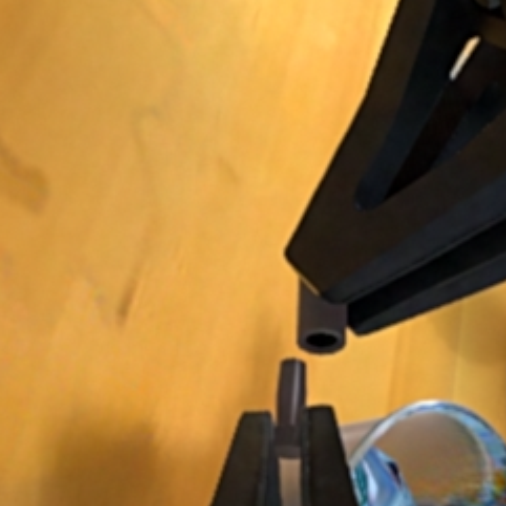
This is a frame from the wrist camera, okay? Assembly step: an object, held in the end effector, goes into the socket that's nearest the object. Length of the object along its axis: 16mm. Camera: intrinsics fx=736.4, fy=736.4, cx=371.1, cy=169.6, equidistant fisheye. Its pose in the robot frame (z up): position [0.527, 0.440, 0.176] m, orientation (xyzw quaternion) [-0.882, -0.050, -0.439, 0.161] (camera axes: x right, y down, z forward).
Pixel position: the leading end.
[293, 363]
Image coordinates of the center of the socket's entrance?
[321, 342]
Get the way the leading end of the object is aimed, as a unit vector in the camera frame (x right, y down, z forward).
[-0.01, -0.74, 0.67]
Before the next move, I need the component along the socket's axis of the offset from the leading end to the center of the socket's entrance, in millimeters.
3.2 mm
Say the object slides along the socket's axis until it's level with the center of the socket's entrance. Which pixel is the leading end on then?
[294, 347]
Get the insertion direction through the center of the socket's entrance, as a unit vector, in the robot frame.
[0.38, 0.89, -0.25]
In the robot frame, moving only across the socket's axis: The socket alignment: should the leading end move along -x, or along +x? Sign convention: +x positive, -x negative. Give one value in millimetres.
1.8
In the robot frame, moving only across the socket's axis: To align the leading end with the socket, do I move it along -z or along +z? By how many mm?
+z, 4.7 mm
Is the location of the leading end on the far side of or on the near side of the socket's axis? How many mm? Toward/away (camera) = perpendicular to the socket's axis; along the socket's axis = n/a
far side, 2.1 mm
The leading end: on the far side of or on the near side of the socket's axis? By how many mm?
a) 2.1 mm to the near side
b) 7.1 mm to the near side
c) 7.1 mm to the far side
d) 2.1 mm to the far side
d
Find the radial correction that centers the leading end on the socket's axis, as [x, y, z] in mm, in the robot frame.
[1.8, 0.6, 4.7]
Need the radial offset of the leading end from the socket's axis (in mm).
5.1 mm
